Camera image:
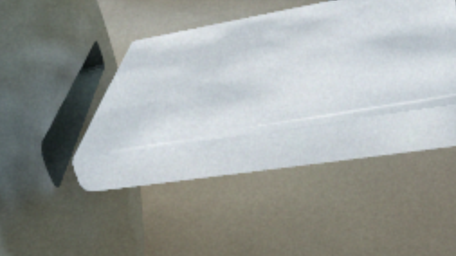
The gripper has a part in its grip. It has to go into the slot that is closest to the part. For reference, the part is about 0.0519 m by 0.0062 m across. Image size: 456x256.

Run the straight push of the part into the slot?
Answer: Not yet. Tilt the part's tail end 3° up in the image and 4° away from the camera, pivoting on its leading end. Move the part 1.9 mm up in the image. Then guide it straight in.

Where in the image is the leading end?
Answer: [110, 97]

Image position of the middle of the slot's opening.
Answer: [82, 93]

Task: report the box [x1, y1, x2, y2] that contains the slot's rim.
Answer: [38, 38, 105, 194]

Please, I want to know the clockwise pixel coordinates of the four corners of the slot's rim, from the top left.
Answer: [96, 38], [105, 65], [56, 194], [38, 148]

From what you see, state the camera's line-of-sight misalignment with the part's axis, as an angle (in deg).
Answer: 74°

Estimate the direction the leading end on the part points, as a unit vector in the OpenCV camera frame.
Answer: [-0.96, 0.16, 0.23]

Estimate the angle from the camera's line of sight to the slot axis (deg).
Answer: 75°

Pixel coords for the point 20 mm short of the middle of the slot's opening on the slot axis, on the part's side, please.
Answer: [192, 67]

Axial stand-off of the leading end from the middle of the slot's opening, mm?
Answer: 4.8 mm

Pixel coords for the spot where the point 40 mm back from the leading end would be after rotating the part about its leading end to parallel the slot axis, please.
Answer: [343, 42]

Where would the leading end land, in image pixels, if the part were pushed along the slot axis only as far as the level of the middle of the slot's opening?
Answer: [85, 103]

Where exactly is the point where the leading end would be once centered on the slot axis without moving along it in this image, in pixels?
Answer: [107, 87]
